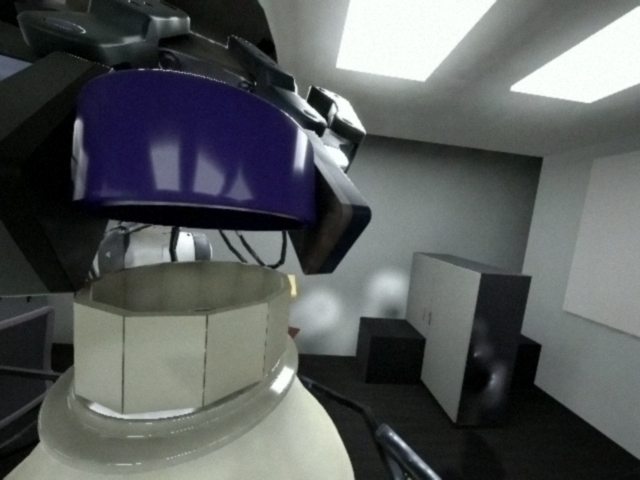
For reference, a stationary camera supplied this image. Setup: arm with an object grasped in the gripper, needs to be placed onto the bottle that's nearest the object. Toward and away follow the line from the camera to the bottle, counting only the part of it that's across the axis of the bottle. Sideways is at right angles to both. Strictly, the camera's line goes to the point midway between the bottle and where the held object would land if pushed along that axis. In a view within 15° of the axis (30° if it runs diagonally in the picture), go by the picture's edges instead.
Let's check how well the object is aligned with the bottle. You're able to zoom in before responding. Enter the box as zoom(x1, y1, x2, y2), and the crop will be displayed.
zoom(10, 20, 390, 400)
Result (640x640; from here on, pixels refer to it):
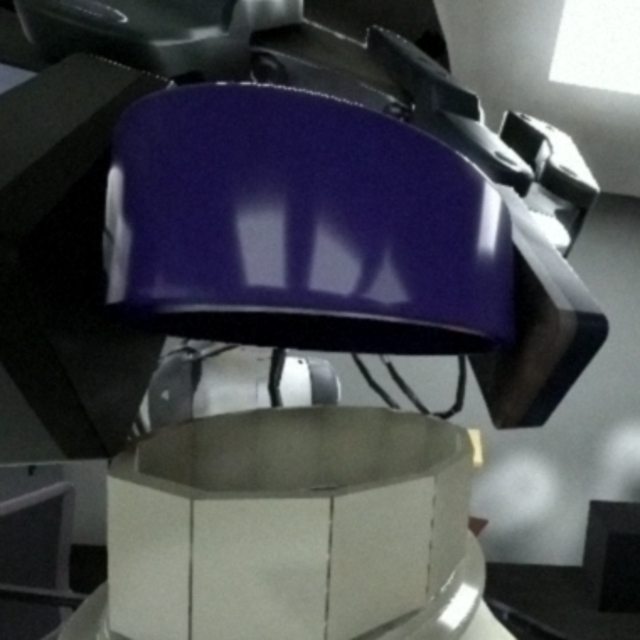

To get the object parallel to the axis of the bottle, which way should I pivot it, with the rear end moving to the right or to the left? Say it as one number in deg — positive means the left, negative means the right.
-1.3

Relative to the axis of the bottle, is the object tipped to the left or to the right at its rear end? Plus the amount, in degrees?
1.3 deg left

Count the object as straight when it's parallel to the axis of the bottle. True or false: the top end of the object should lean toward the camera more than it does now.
True

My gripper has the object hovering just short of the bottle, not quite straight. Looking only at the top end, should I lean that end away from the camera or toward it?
Toward the camera.

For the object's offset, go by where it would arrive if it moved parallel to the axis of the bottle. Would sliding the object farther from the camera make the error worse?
Yes

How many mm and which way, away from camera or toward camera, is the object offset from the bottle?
1.3 mm away from the camera.

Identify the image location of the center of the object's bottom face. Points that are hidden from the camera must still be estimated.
[349, 344]

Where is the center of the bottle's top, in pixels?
[327, 434]

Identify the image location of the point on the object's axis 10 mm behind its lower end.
[351, 263]

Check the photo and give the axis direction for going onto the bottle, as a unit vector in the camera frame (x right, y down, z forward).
[-0.10, 0.99, 0.09]

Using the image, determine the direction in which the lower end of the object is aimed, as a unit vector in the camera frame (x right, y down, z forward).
[-0.01, 1.00, -0.04]

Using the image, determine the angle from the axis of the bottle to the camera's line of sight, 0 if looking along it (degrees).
74.0

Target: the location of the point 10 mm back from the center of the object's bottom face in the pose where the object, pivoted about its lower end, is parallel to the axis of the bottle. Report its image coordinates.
[354, 261]

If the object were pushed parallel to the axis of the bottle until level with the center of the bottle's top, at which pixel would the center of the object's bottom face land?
[345, 431]
